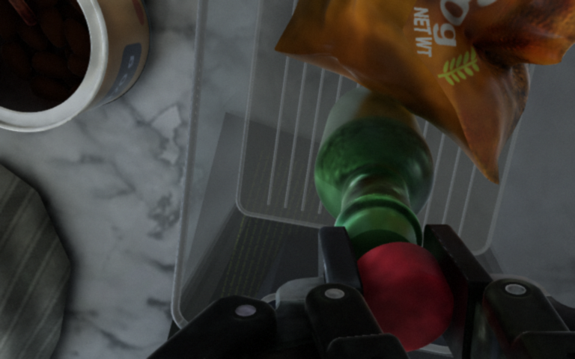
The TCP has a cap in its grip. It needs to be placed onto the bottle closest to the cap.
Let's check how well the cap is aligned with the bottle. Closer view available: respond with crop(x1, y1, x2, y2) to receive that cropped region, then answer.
crop(320, 189, 490, 359)
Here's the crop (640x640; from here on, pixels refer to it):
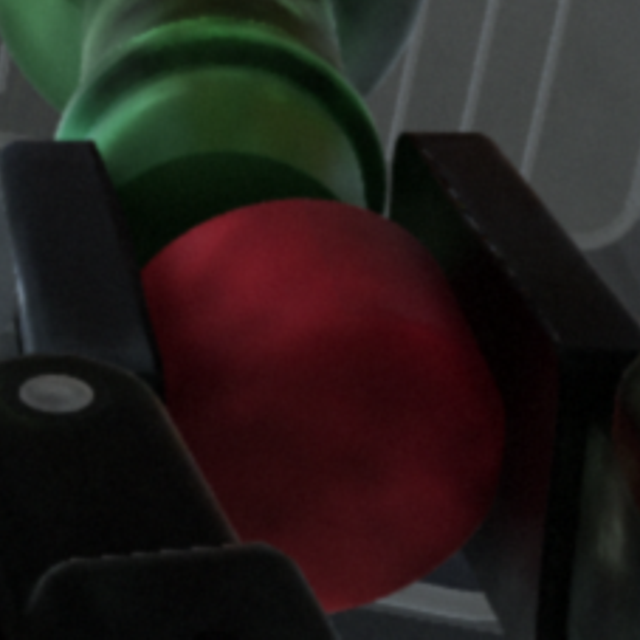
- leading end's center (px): [278, 346]
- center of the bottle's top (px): [223, 293]
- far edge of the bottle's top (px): [235, 431]
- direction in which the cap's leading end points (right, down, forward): [-0.06, -0.44, 0.89]
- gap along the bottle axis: 0.5 cm
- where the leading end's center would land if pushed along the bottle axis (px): [275, 317]
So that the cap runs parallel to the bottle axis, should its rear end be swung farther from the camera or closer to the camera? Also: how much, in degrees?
closer, 11 degrees
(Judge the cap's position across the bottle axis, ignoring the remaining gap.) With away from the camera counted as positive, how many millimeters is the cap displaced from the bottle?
2 mm
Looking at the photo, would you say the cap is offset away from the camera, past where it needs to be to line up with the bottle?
Yes
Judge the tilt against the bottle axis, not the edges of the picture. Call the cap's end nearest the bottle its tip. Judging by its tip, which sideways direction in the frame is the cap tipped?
Left
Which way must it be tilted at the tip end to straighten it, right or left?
right
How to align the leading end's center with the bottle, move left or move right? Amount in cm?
left, 0.3 cm
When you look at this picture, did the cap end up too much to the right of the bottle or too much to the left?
right
